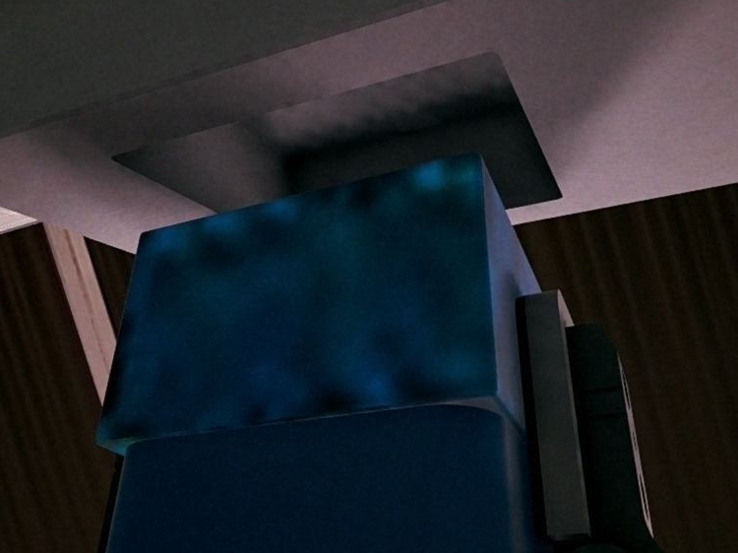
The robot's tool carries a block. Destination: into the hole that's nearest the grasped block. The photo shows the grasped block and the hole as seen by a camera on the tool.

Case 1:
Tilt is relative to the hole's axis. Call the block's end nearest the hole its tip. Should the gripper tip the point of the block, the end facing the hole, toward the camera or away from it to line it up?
Toward the camera
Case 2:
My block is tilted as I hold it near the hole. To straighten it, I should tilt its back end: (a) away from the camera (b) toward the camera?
a
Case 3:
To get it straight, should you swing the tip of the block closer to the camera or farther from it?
closer
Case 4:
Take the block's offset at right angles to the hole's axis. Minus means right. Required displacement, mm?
-1.1 mm
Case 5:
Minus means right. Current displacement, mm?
1.1 mm
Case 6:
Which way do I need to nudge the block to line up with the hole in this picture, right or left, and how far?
Right, 1.1 mm
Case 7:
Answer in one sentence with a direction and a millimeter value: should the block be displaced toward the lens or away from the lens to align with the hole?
It should be displaced 13.7 mm toward the lens.
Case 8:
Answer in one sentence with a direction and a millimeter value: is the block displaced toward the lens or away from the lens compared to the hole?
It is displaced 13.7 mm away from the lens.
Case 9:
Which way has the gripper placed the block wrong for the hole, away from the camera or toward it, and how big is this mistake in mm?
Away from the camera, 13.7 mm.
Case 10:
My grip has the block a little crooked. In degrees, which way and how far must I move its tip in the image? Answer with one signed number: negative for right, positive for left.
5°
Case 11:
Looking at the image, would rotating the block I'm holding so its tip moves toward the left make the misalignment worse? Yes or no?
No
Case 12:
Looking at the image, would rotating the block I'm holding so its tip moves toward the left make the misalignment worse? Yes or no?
No
